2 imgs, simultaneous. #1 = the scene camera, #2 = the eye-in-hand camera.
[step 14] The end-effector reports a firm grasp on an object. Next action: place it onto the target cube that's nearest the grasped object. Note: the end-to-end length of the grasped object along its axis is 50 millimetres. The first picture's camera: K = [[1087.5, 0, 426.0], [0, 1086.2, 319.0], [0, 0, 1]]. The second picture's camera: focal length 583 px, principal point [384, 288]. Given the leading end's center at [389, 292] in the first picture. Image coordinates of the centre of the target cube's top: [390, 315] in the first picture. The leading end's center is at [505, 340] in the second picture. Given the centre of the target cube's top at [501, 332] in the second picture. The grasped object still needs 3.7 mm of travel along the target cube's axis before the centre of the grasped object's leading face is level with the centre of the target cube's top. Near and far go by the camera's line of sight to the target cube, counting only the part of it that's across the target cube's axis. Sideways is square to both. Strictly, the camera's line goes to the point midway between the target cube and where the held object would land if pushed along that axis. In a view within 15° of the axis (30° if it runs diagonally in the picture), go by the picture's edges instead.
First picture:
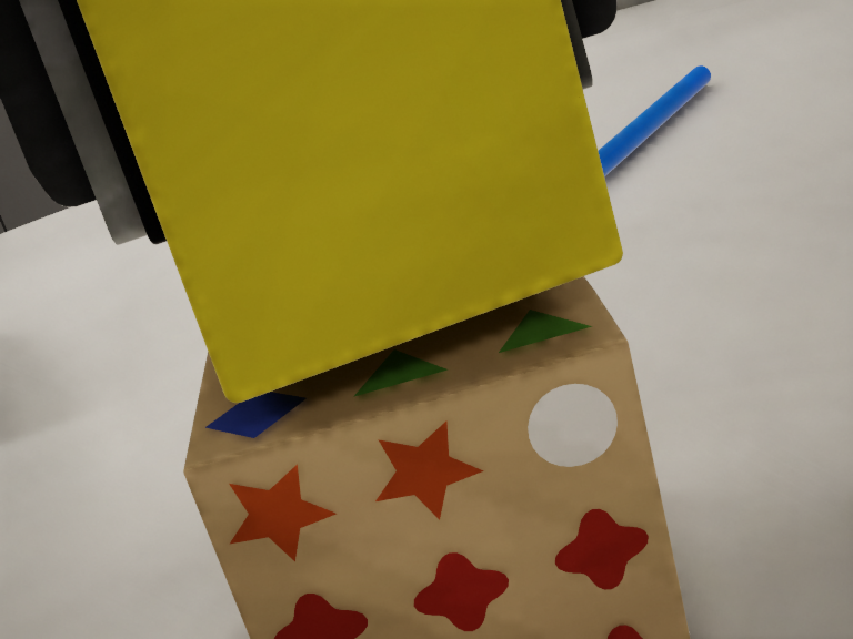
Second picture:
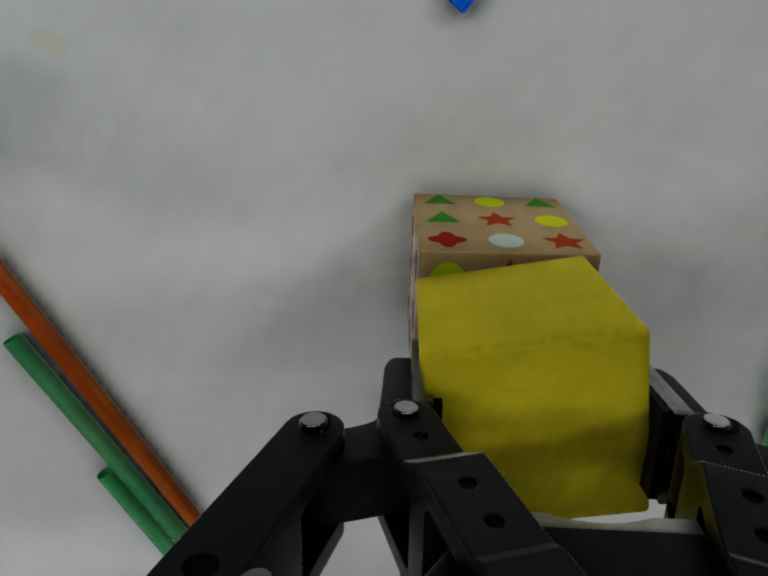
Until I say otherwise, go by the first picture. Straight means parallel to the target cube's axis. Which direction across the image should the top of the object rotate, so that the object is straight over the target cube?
Right
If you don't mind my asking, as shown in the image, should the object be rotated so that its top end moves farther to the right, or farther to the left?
Its top end should move 2° farther to the right.
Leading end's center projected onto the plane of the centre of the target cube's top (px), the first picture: [396, 316]
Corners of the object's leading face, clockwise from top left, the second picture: [415, 277], [584, 253], [589, 399], [436, 417]
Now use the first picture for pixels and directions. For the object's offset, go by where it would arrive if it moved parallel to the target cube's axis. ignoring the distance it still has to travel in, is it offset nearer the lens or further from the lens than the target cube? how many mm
nearer the lens, 0.8 mm
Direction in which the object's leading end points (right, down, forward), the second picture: [0.04, -0.37, 0.93]
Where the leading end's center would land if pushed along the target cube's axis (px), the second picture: [503, 334]
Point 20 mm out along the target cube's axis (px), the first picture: [351, 179]
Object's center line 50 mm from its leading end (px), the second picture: [540, 438]
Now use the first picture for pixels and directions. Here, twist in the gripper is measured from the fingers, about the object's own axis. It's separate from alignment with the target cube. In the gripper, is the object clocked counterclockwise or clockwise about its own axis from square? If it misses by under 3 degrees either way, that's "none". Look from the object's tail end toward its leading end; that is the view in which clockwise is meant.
Counterclockwise
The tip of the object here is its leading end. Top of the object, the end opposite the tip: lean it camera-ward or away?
Camera-ward
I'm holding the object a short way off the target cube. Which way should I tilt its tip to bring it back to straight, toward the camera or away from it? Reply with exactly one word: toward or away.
away
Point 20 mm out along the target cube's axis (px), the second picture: [513, 369]
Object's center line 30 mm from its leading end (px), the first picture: [320, 75]
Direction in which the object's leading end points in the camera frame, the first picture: [0.28, 0.92, 0.29]
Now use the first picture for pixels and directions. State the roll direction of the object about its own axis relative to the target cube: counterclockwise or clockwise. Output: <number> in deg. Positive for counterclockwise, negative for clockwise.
11
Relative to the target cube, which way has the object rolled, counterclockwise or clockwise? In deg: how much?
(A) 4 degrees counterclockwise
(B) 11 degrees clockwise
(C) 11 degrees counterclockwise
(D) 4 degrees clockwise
C
